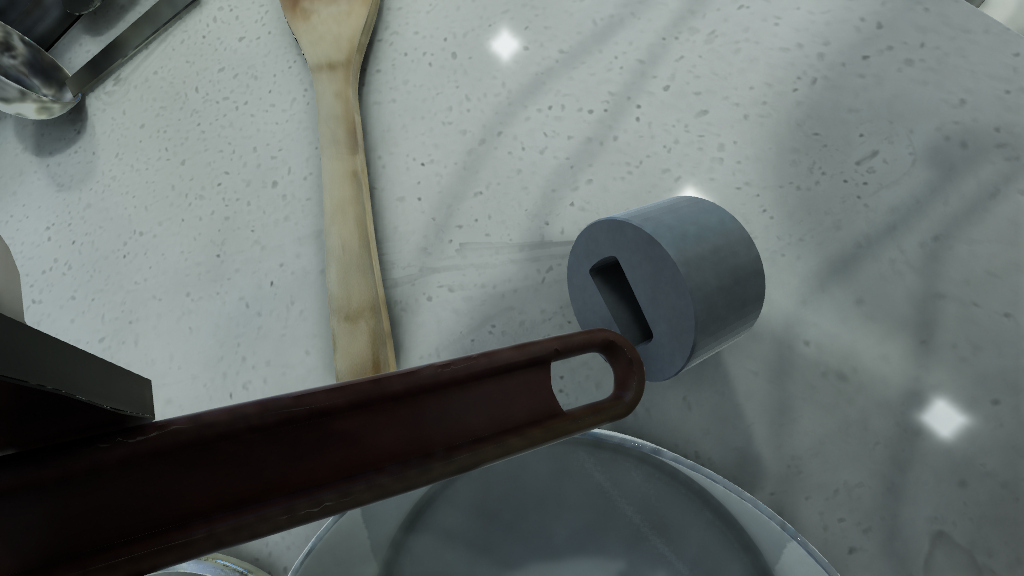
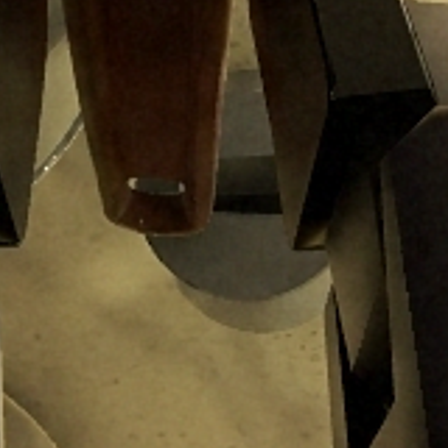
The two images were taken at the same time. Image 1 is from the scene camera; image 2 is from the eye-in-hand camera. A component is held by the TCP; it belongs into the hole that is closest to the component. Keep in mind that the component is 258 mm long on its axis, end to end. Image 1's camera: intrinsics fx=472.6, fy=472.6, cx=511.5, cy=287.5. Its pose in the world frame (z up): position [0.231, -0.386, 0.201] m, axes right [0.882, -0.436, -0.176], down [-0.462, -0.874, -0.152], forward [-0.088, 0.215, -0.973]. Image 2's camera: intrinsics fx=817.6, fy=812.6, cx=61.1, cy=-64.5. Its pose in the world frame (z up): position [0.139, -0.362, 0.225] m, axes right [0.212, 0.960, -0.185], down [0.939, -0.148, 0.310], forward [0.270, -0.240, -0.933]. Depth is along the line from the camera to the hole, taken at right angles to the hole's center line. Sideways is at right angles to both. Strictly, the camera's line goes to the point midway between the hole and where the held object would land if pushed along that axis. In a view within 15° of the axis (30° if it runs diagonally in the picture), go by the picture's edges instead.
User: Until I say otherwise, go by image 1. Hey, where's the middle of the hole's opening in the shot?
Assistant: (621, 302)

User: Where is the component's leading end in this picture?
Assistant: (636, 364)

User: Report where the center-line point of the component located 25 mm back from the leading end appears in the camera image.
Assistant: (542, 389)

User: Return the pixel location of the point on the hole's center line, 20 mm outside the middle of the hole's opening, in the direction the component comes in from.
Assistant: (564, 326)

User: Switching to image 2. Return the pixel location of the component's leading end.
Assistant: (157, 219)

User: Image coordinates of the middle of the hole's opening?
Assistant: (240, 186)

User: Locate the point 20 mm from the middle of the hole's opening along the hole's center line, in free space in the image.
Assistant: (229, 149)

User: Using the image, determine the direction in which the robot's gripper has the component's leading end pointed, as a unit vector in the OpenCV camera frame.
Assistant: [0.10, 0.61, 0.79]

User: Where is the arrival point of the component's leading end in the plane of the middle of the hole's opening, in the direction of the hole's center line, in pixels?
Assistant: (170, 242)

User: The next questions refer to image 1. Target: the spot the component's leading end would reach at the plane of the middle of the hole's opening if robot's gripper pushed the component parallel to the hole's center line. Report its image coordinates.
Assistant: (678, 342)

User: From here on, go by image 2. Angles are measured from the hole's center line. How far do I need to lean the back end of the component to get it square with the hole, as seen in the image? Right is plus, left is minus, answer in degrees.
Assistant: -10°

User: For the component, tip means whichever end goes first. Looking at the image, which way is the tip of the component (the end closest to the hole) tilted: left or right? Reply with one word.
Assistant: left

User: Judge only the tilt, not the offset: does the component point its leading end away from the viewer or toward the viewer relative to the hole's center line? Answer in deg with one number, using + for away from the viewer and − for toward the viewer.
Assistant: 4

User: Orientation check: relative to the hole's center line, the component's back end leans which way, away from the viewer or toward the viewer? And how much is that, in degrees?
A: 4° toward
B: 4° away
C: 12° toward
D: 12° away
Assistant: A

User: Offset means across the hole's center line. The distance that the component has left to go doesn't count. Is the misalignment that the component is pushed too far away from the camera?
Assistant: No

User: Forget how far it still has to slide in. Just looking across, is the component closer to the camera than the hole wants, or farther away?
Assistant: closer
